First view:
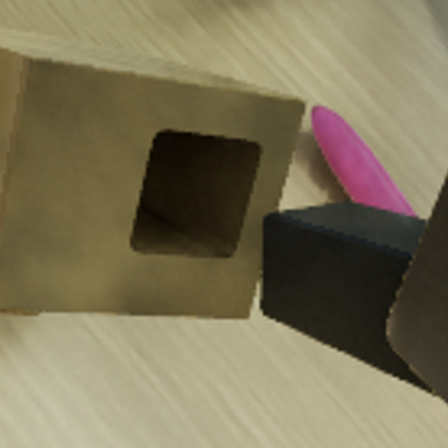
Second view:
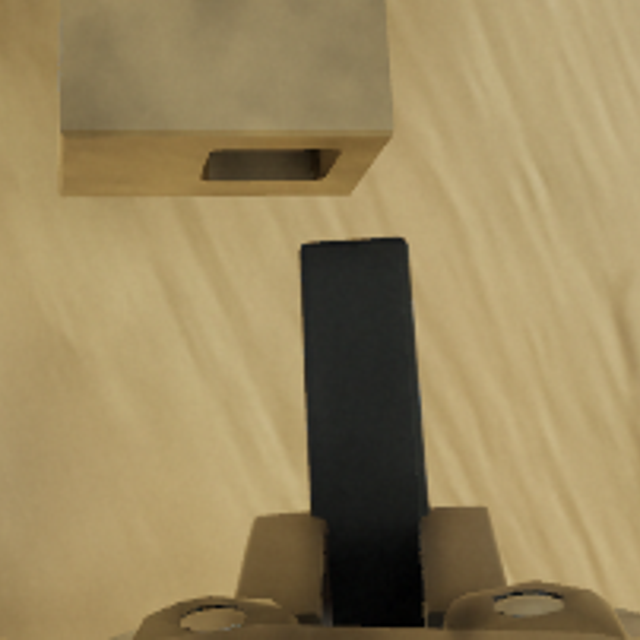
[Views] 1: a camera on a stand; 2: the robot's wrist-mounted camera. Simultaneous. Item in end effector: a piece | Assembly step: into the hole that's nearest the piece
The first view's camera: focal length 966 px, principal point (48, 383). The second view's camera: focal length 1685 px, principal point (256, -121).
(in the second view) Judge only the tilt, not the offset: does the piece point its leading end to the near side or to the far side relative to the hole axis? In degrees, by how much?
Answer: Far side, 6 degrees

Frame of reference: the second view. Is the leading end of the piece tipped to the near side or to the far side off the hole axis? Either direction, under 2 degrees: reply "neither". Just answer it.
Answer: Far side

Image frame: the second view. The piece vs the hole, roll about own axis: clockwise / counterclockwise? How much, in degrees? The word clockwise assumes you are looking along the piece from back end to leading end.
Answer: Counterclockwise, 12 degrees

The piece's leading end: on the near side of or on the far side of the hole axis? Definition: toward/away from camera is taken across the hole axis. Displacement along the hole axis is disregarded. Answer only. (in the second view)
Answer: Far side

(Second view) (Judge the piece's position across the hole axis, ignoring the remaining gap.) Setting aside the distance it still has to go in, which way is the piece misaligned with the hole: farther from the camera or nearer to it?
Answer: Farther
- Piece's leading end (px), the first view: (303, 256)
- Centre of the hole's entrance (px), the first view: (196, 197)
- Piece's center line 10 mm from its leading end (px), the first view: (366, 279)
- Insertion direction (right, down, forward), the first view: [-0.37, -0.41, 0.83]
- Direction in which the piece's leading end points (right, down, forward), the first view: [-0.37, -0.33, 0.87]
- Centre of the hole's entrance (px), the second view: (268, 165)
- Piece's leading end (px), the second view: (355, 251)
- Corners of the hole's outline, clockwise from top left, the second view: (209, 149), (343, 149), (323, 180), (198, 181)
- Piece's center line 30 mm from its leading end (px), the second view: (374, 559)
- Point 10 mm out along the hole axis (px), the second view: (272, 262)
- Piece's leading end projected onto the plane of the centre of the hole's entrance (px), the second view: (350, 173)
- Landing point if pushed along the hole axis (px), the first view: (259, 234)
